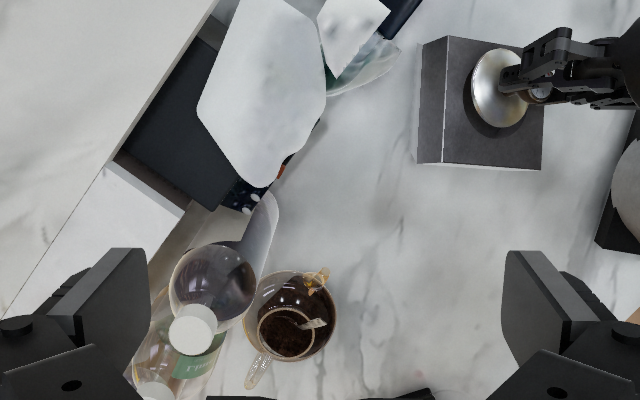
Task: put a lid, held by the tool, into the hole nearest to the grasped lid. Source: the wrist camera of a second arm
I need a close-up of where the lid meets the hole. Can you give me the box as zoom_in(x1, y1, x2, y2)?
zoom_in(370, 0, 570, 200)
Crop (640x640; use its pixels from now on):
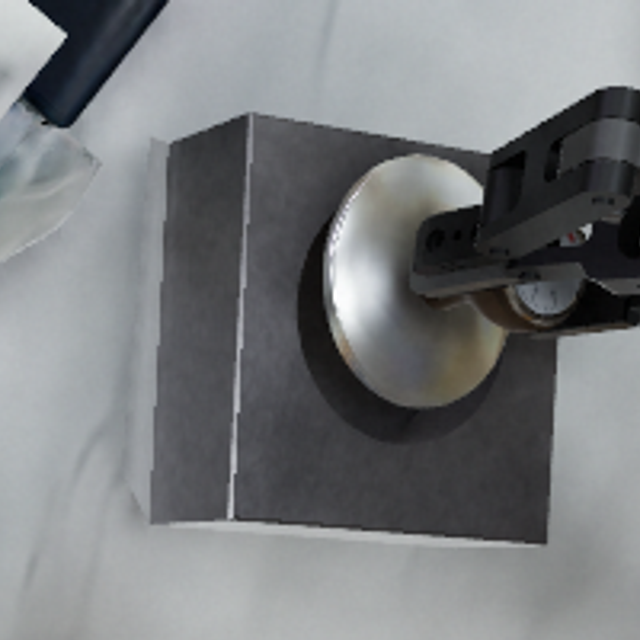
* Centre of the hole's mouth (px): (404, 315)
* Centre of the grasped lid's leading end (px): (418, 282)
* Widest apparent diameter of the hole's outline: 259 px
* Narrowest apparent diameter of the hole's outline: 208 px
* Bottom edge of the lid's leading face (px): (435, 406)
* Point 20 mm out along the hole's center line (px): (449, 306)
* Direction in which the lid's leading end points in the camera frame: [-0.47, -0.04, 0.88]
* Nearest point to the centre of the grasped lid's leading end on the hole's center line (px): (425, 311)
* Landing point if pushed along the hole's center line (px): (397, 287)
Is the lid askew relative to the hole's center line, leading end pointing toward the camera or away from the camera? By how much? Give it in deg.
5 degrees toward
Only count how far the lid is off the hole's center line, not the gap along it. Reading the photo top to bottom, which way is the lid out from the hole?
Toward the top
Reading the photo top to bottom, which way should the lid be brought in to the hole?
Toward the bottom
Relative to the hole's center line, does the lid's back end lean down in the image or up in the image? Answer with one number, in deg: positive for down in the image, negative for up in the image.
+2
